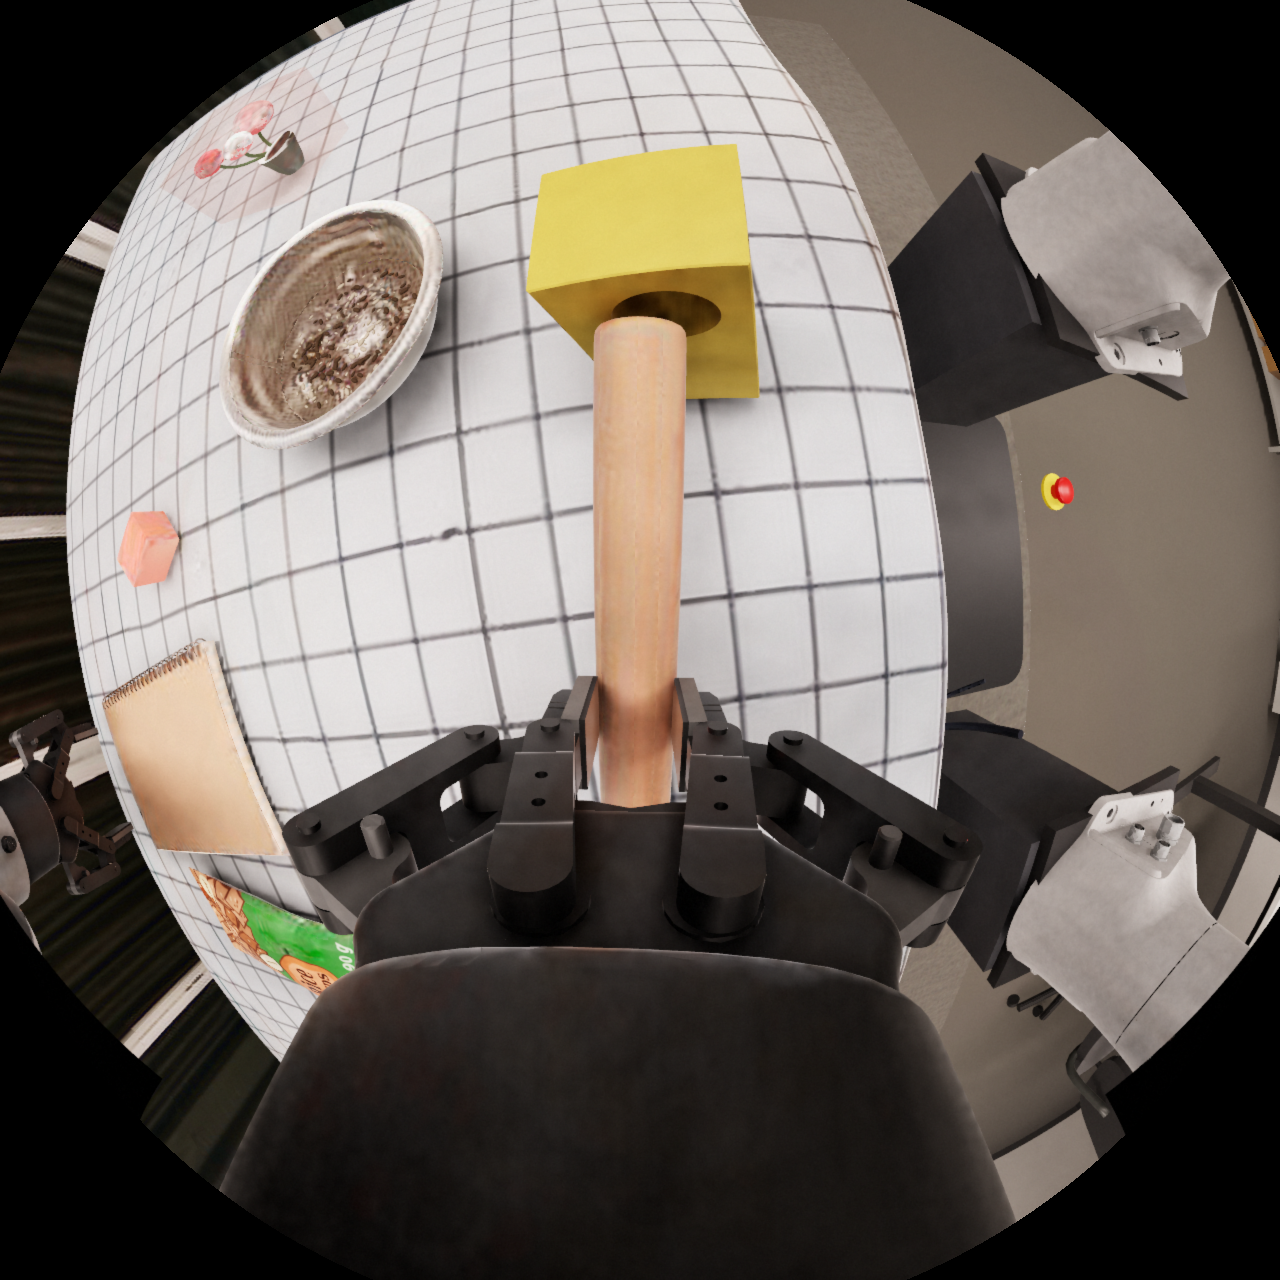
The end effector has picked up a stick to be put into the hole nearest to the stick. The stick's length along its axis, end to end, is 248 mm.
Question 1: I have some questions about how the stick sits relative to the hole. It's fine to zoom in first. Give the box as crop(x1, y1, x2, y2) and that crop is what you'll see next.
crop(400, 210, 820, 630)
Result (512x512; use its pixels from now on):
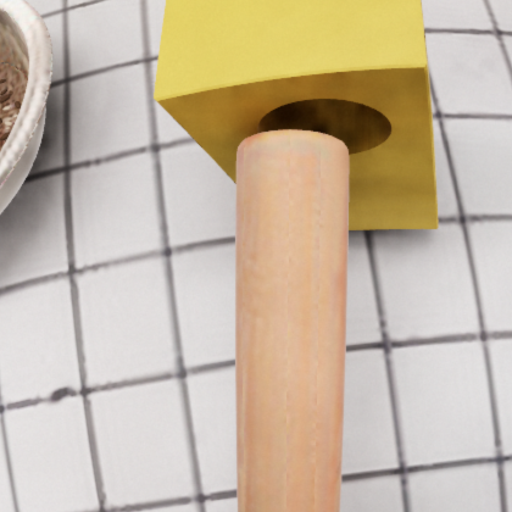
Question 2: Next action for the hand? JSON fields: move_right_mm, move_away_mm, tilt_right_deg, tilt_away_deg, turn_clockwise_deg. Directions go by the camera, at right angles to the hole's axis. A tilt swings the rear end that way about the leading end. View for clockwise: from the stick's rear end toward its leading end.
{"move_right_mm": 7.8, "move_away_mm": 0.7, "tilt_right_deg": 0, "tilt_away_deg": -12, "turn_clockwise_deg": 0}
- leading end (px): [292, 140]
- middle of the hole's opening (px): [324, 130]
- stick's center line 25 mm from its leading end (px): [291, 236]
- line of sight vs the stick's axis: 73 degrees
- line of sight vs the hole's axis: 60 degrees
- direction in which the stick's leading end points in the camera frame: [0.01, -0.93, -0.36]
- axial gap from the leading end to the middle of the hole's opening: 3.7 mm
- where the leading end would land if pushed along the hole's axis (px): [292, 128]
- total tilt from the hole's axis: 12 degrees
